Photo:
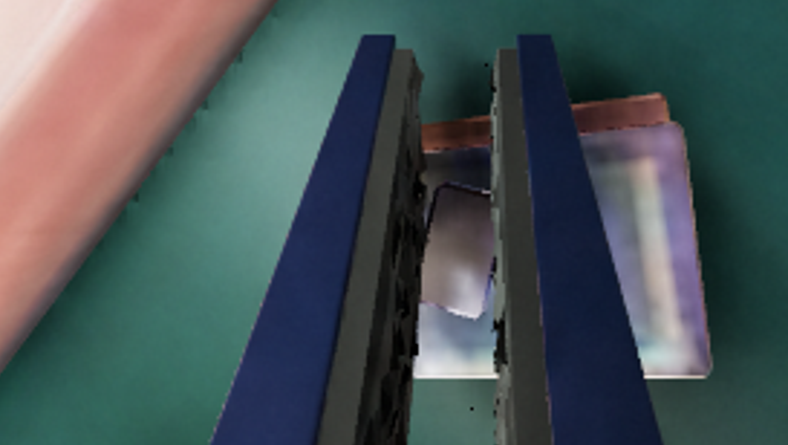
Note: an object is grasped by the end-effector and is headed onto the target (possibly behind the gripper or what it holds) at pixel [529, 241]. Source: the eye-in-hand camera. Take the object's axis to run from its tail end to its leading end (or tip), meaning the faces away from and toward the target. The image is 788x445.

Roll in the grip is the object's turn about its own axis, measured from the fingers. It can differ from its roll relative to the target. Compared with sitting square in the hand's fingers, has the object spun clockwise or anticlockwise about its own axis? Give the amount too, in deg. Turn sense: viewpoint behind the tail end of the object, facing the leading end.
clockwise, 14°
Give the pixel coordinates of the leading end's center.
[460, 245]
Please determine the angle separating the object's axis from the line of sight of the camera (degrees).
10°
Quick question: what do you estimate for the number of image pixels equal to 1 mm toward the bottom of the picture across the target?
8.9
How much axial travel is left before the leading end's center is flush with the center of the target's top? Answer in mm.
Unclear from nearly end-on: about 0 to 9 mm. A side view would settle it.
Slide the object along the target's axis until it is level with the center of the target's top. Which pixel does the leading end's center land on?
[465, 242]
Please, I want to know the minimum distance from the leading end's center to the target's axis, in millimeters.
7.8 mm
